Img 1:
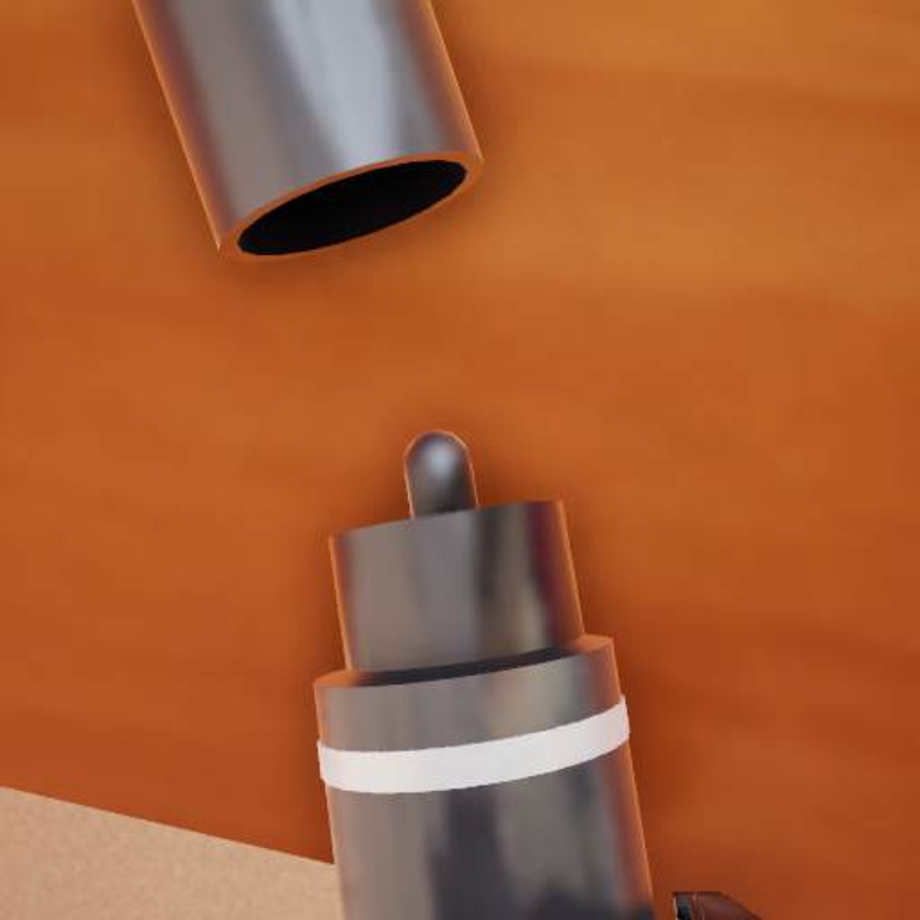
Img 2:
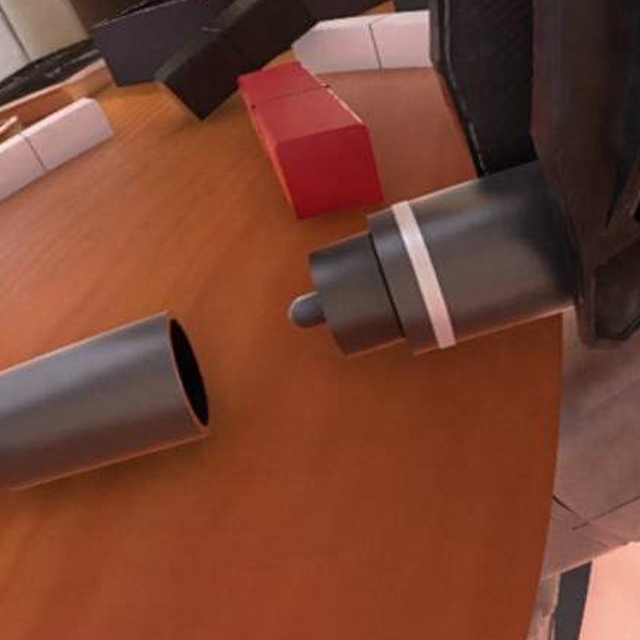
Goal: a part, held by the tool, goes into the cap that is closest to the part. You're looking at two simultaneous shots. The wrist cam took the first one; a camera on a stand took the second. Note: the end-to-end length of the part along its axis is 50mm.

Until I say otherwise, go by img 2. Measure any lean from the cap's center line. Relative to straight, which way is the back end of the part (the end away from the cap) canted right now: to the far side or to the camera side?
Camera side
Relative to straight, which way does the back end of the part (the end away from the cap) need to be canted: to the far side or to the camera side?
Far side
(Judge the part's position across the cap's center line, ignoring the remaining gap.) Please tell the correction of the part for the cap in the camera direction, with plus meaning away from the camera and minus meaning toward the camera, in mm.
+2 mm
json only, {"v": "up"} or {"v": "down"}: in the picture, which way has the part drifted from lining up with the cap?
{"v": "up"}
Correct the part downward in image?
Yes
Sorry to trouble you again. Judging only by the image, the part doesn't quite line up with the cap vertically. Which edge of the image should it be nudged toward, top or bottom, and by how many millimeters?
Bottom, 3 mm
